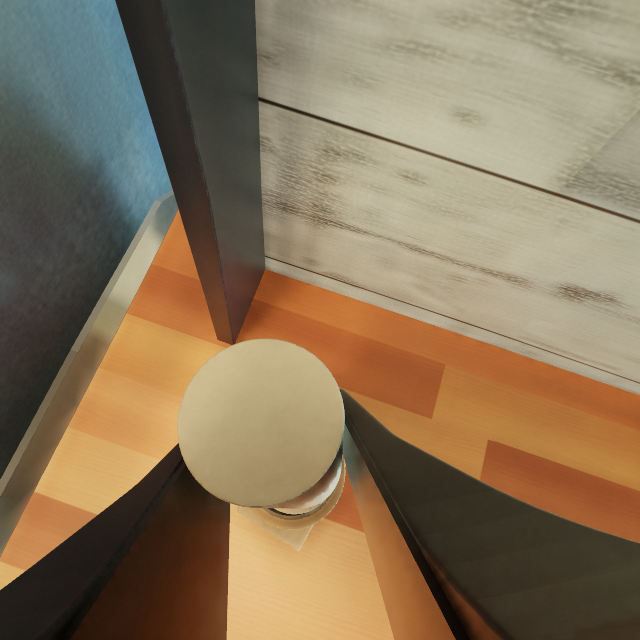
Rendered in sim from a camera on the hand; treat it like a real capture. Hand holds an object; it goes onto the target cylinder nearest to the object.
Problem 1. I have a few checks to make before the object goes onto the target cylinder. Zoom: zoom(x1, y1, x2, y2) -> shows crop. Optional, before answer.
zoom(190, 340, 410, 560)
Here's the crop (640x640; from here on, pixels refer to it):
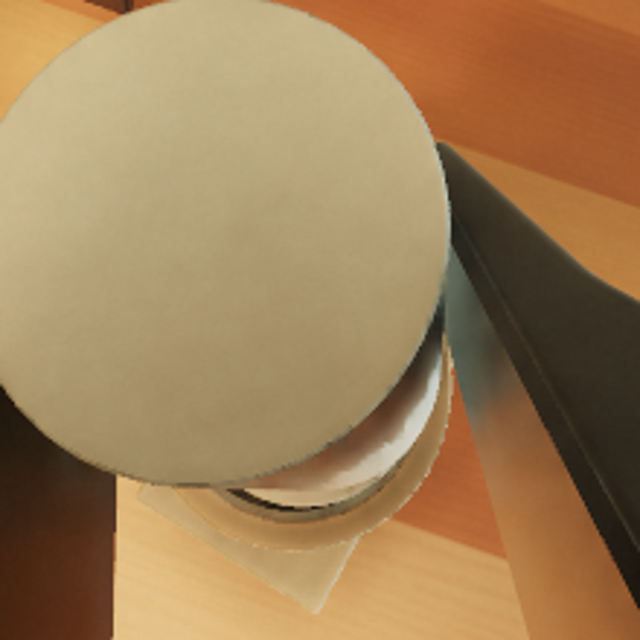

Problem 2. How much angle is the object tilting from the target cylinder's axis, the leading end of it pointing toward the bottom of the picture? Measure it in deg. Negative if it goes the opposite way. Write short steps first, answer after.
Leading end at (319, 360)
50 mm back along its center line: (276, 308)
If it were straight, that would be at (345, 345)
The difference has a component of 36.5 px toward the top of the picture
At about 12.24 px/mm, that's 36.5 / 12.24 = 3.0 mm
Its rear end leans asin(3.0 / 50) = 3° that way, so its leading end points toward the bottom of the picture
=> +3

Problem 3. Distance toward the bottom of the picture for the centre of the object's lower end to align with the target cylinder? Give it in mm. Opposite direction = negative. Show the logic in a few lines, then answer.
Leading end at (319, 360), target cylinder at (306, 378)
Gap along the axis ≈ 3.5 mm
Pushed straight on, it lands at (318, 361)
Its miss has a component of 17.0 px toward the top of the picture
Scale that way ≈ 8.65 px/mm
Offset = 17.0 / 8.65 = 2.0 mm
=> +2.0

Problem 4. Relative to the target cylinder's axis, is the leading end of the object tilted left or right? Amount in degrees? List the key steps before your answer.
Leading end at (319, 360)
50 mm back along its center line: (276, 308)
If it were straight, that would be at (345, 345)
The difference has a component of 69.8 px left
At about 11.8 px/mm, that's 69.8 / 11.8 = 5.9 mm
Its rear end leans asin(5.9 / 50) = 7° that way, so its leading end points right
=> Right, 7°
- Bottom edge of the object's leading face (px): (317, 490)
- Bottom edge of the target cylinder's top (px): (304, 508)
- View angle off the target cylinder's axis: 2°
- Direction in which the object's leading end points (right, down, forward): [0.04, 0.37, 0.93]
